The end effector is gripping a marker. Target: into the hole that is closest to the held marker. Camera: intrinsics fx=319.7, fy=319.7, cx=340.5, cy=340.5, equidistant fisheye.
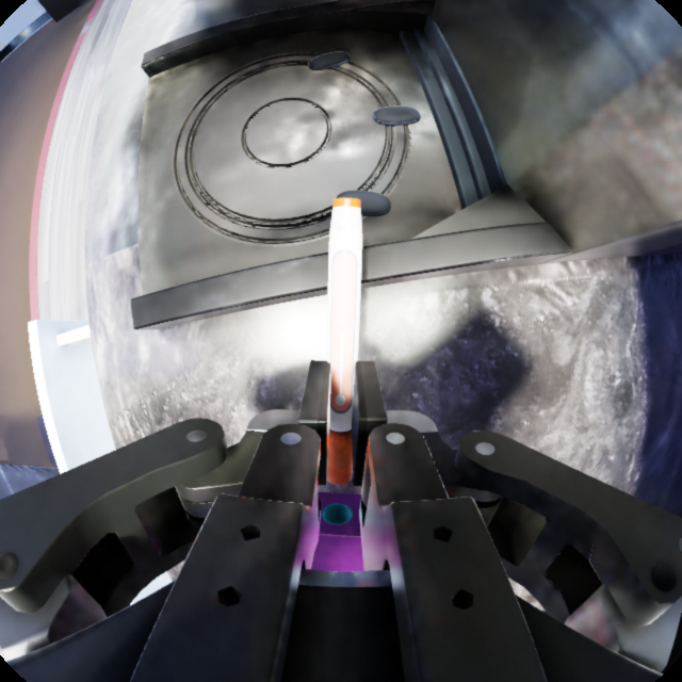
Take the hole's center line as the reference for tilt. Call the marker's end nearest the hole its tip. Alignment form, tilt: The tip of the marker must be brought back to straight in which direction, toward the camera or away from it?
The tip must be brought back 2° toward the camera.
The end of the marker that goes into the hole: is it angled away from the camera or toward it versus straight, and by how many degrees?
Away from the camera, 2°
